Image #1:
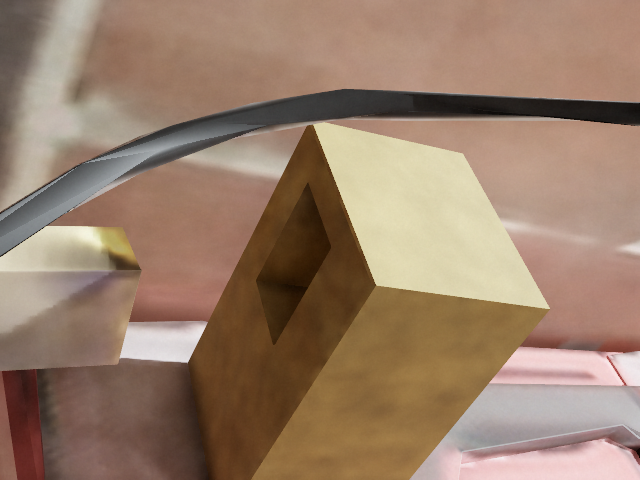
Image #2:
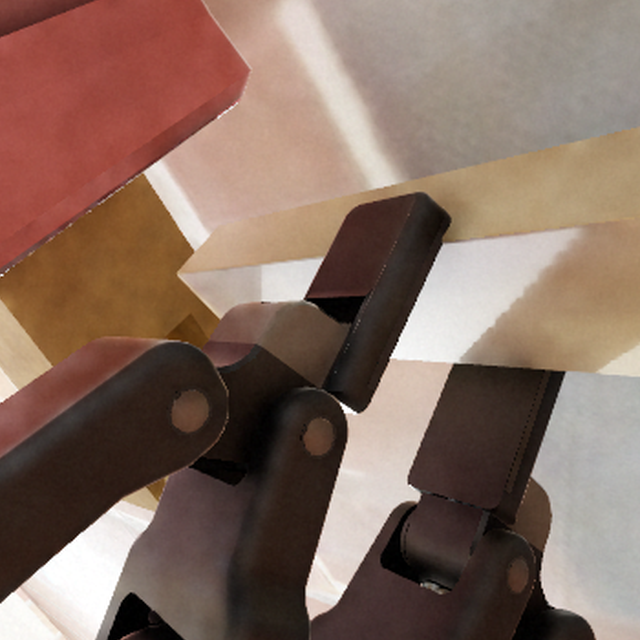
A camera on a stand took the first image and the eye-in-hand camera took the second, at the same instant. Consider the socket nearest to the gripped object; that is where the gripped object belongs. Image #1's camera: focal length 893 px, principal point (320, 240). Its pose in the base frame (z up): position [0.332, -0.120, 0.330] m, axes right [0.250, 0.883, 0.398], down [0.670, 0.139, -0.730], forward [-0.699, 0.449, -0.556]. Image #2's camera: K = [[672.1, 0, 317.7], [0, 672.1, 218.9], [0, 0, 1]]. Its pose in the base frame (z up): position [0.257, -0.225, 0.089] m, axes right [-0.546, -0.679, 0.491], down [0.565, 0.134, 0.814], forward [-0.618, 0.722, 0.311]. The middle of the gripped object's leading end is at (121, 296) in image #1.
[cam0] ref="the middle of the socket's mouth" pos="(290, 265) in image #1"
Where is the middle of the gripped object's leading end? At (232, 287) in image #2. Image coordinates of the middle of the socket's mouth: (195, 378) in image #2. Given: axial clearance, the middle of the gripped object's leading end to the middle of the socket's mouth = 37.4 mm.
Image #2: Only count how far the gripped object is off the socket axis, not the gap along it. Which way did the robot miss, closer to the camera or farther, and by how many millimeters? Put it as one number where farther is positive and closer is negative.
-11 mm
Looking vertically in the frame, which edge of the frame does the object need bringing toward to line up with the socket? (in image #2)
The bottom edge
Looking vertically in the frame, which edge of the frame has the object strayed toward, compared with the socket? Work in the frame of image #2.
The top edge
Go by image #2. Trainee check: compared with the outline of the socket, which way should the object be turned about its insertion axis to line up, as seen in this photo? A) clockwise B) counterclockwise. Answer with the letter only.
A
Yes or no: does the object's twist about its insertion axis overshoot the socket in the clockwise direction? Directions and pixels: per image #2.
No
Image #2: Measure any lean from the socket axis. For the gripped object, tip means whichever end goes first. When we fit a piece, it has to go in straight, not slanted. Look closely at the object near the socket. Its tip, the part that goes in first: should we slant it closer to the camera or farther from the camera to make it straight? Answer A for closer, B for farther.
A
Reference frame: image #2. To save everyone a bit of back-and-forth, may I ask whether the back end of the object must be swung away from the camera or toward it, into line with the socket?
Away
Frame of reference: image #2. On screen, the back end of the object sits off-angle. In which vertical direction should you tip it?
Up
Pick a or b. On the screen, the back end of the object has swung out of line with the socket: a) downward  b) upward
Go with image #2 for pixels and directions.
a
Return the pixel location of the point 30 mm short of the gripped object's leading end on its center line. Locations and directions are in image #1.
(9, 298)
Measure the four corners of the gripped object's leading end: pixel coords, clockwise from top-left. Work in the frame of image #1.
(123, 227), (142, 270), (118, 365), (102, 320)
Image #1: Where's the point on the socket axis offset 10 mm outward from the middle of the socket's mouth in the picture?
(256, 260)
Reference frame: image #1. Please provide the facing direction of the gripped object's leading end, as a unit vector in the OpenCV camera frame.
[0.87, 0.02, 0.50]
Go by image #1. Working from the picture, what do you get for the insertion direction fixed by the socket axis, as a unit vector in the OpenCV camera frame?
[0.88, 0.14, 0.45]
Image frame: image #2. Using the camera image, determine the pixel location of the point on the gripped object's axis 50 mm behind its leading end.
(329, 281)
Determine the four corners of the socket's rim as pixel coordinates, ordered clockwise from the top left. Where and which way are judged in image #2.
(138, 361), (190, 312), (246, 394), (200, 446)
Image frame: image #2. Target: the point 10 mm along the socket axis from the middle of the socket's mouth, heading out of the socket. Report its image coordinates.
(211, 380)
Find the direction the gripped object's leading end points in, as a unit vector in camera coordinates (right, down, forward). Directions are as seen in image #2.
[-0.58, 0.11, 0.81]
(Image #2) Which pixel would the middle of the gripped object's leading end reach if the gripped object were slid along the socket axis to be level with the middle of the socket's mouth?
(169, 293)
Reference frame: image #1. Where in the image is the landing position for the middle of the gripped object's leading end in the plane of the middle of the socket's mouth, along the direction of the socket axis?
(244, 310)
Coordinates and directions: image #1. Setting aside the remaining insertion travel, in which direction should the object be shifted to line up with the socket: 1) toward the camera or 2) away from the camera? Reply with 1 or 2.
1
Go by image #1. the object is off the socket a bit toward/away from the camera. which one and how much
away, 28 mm
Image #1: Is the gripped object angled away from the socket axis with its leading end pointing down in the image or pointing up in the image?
up
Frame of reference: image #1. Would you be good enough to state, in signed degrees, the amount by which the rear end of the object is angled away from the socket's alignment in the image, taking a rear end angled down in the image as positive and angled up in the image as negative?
+7°
